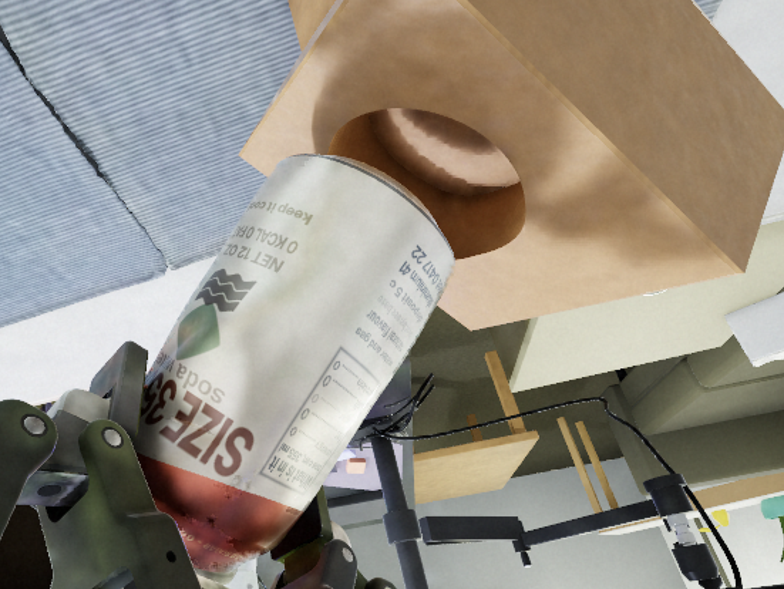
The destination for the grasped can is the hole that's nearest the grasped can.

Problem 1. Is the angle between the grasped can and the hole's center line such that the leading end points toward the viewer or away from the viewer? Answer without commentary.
toward
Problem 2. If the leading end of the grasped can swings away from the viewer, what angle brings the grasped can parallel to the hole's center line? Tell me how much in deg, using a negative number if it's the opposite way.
11
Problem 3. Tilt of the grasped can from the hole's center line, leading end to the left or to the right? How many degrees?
right, 6°
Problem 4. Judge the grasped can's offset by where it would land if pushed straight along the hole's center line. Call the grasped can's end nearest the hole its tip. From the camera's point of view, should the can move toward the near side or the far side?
Toward the far side.
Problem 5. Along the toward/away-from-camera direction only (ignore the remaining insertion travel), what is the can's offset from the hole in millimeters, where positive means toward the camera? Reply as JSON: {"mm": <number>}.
{"mm": 5.7}
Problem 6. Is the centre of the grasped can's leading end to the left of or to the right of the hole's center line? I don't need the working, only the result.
left
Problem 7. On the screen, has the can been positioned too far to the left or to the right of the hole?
It has been positioned too far to the left.
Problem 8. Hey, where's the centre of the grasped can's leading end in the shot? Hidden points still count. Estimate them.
(375, 212)
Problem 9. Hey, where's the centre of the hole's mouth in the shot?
(420, 196)
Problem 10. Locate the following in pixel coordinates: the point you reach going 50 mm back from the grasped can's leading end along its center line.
(289, 340)
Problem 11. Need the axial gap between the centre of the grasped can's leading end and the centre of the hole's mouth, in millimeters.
16.9 mm
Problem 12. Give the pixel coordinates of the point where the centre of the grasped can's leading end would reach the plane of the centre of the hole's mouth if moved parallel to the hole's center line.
(396, 172)
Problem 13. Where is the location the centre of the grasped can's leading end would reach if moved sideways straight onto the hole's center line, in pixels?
(399, 236)
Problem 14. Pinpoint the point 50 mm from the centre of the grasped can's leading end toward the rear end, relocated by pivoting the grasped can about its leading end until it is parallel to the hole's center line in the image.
(306, 342)
